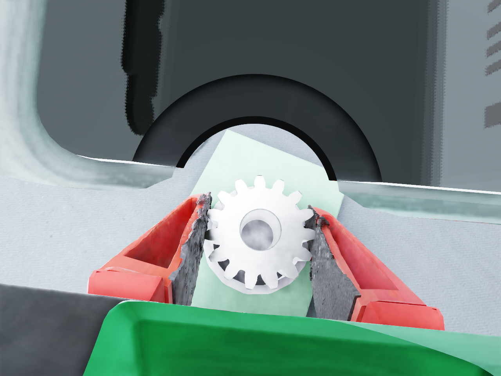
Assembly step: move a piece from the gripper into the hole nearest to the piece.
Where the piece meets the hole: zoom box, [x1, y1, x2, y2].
[180, 150, 340, 310]
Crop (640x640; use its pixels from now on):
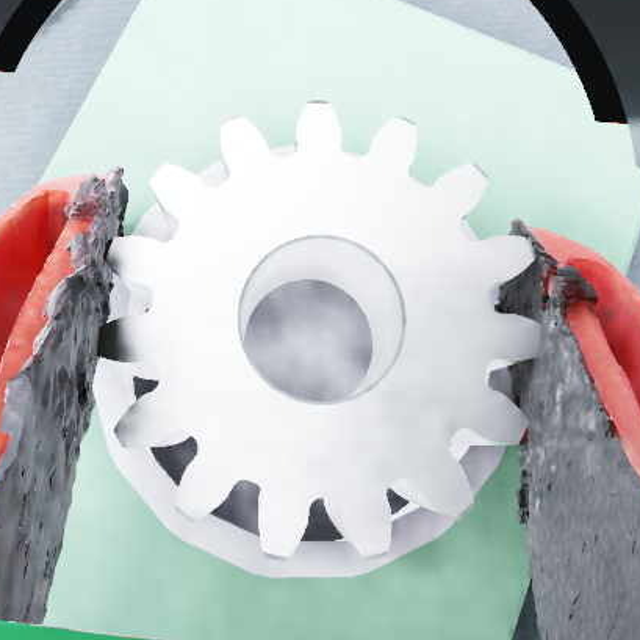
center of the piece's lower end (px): (308, 343)
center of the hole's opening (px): (306, 345)
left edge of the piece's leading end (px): (124, 342)
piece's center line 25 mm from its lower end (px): (321, 318)
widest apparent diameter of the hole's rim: 372 px
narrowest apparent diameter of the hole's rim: 362 px
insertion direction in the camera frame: [-0.04, 0.36, 0.93]
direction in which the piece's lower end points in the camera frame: [-0.02, 0.28, 0.96]
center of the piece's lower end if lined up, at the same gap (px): (308, 341)
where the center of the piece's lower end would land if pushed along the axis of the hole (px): (306, 348)
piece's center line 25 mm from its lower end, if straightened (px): (326, 293)
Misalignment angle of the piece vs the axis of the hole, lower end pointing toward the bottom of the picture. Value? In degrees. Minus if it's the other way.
-5
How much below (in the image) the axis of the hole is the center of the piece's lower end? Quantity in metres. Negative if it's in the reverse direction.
0.000
